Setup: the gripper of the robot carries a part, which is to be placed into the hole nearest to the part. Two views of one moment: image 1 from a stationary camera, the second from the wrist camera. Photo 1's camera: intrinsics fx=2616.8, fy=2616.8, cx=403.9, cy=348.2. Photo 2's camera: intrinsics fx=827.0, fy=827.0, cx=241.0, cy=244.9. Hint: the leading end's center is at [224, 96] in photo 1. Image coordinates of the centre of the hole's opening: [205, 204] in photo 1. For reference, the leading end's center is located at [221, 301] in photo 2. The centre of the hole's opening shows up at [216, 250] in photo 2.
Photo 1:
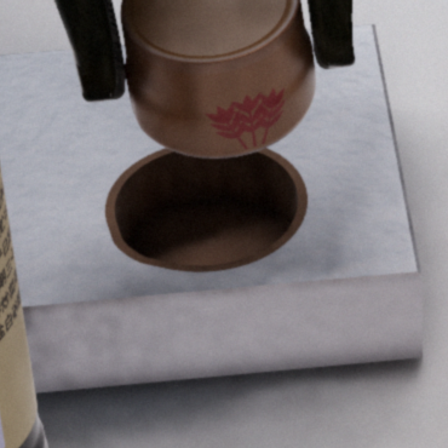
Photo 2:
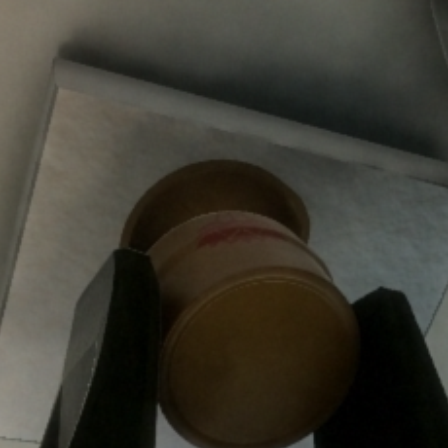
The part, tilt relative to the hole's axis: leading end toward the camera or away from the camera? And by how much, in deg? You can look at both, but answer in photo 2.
away, 1.4°
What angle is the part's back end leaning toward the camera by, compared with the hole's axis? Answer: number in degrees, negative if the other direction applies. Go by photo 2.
1.4
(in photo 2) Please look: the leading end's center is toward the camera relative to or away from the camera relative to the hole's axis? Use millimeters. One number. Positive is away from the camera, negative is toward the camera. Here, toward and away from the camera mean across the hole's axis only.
-4.7
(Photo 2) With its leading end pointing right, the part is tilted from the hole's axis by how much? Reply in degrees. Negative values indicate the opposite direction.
-5.5
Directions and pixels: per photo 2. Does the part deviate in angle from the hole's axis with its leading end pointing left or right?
left
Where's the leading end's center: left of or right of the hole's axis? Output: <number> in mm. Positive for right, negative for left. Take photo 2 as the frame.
-2.7
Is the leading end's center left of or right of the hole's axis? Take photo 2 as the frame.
left
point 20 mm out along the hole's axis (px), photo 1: [198, 120]
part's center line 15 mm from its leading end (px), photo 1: [214, 34]
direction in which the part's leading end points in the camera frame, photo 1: [0.06, 0.66, 0.75]
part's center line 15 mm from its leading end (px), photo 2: [247, 343]
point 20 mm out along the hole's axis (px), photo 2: [237, 298]
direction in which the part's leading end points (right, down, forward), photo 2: [-0.29, -0.37, 0.88]
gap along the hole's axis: 26.7 mm
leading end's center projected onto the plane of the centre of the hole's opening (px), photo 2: [196, 235]
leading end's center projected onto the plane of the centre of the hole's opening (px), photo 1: [232, 209]
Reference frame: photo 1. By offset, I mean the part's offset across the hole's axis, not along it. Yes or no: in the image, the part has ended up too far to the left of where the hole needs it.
No
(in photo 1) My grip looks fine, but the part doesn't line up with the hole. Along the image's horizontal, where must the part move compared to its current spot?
To the left of it.
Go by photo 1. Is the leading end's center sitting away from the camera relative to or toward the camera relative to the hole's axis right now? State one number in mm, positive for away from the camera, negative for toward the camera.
-2.0
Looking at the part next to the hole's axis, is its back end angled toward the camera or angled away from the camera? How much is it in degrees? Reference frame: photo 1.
toward, 4.5°
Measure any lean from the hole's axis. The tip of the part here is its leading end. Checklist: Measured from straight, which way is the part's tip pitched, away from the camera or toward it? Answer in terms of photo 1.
The tip is pitched 4.5° away from the camera.
